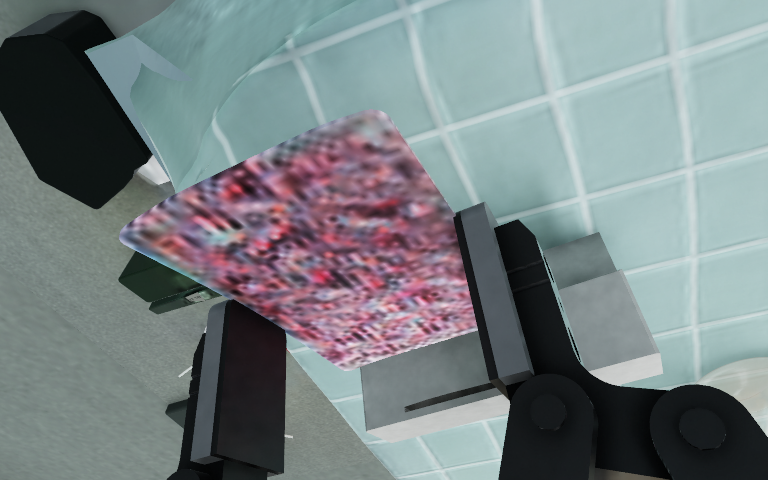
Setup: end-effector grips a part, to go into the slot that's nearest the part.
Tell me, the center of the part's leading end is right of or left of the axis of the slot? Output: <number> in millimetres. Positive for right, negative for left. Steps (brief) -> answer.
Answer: Leading end at (429, 344), slot at (481, 387)
Gap along the axis ≈ 34.4 mm
Pushed straight in, it lands at (467, 377)
Its miss has a component of 13.0 px left
Scale that way ≈ 2.85 px/mm
Offset = 13.0 / 2.85 = 4.6 mm
Answer: -4.6

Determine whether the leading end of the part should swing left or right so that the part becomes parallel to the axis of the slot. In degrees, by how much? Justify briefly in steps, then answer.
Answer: Leading end at (429, 344)
50 mm back along its center line: (343, 267)
If it were straight, that would be at (344, 269)
The difference has a component of 1.1 px left
At about 4.01 px/mm, that's 1.1 / 4.01 = 0.3 mm
Its back end leans asin(0.3 / 50) = 0° that way
Answer: 0 degrees

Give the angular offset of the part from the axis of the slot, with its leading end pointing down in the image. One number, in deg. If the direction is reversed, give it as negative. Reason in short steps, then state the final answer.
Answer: Leading end at (429, 344)
50 mm back along its center line: (343, 267)
If it were straight, that would be at (344, 269)
The difference has a component of 2.9 px up in the image
At about 3.92 px/mm, that's 2.9 / 3.92 = 0.7 mm
Its back end leans asin(0.7 / 50) = 1° that way, so its leading end points down in the image
Answer: 1

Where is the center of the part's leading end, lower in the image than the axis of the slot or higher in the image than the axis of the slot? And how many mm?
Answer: higher, 4.3 mm
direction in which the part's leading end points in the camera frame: [0.45, 0.49, 0.74]
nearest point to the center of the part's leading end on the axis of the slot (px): (444, 355)
